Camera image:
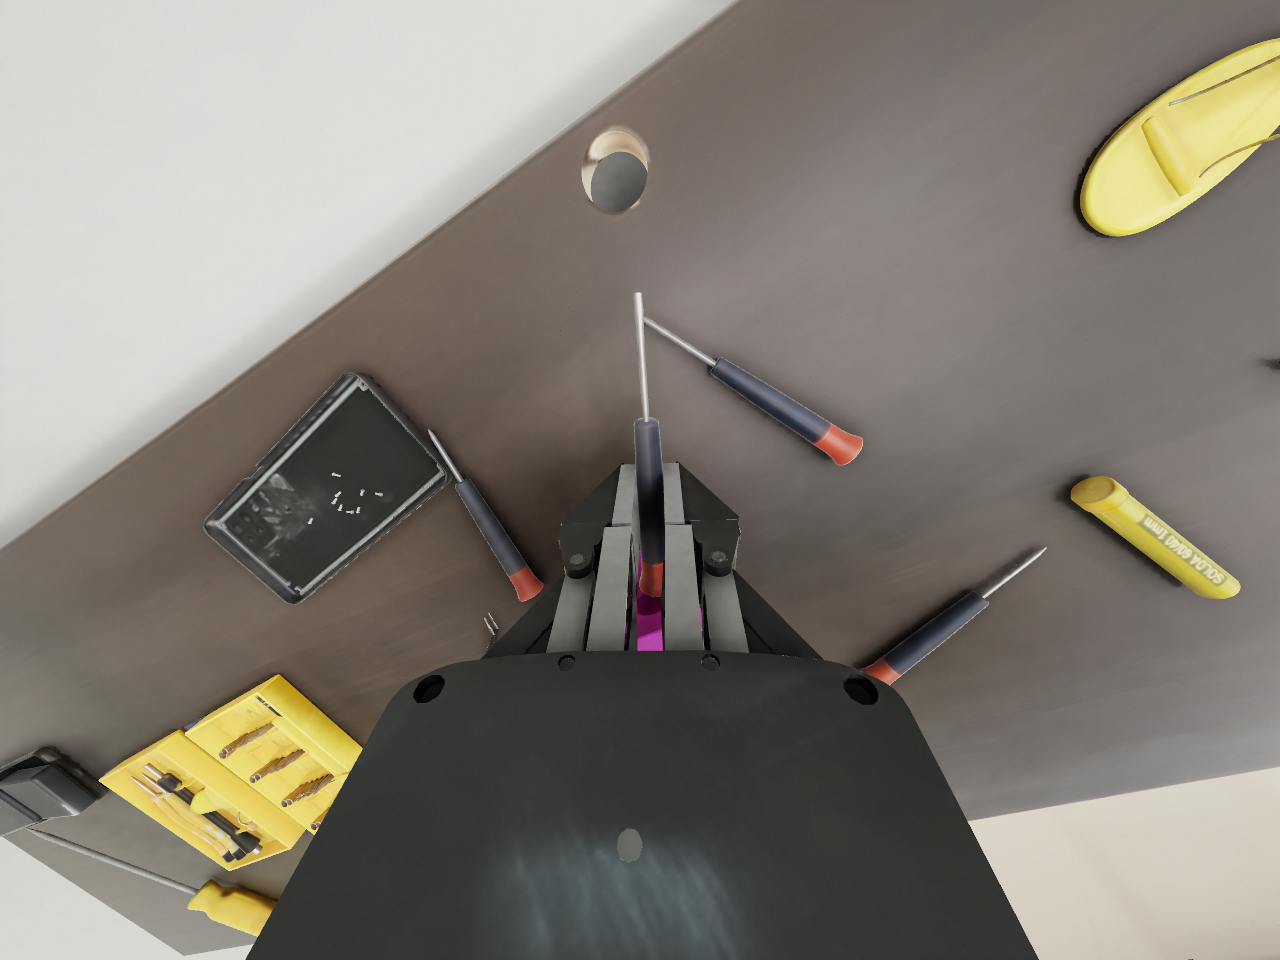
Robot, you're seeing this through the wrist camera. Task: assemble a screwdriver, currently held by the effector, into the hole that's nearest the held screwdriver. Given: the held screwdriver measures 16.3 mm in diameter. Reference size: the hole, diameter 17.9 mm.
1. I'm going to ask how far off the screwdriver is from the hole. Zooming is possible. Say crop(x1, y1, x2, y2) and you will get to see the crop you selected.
crop(550, 480, 740, 670)
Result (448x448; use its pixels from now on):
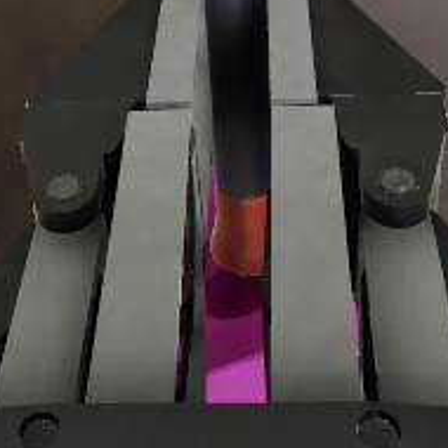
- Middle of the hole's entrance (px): x=242, y=285
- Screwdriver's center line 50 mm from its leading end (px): x=237, y=28
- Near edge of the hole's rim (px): x=254, y=311
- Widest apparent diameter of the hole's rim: 95 px
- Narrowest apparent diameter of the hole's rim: 54 px
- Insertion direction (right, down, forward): [0.39, 0.88, 0.28]
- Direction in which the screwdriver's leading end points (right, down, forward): [0.07, 0.86, 0.50]
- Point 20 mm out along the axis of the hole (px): x=201, y=199
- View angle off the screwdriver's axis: 44°
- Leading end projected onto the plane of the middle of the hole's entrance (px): x=258, y=259

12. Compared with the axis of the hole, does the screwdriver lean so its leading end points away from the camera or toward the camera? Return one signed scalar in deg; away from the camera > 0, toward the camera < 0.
16

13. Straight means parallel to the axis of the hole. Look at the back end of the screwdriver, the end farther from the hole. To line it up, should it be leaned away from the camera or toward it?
Away

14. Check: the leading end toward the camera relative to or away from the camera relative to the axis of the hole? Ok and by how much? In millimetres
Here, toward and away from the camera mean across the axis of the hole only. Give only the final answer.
Away, 6 mm

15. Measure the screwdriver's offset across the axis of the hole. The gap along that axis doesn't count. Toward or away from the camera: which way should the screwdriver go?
Toward the camera

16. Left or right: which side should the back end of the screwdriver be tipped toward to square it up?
Left

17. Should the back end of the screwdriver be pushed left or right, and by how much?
Left, 15°
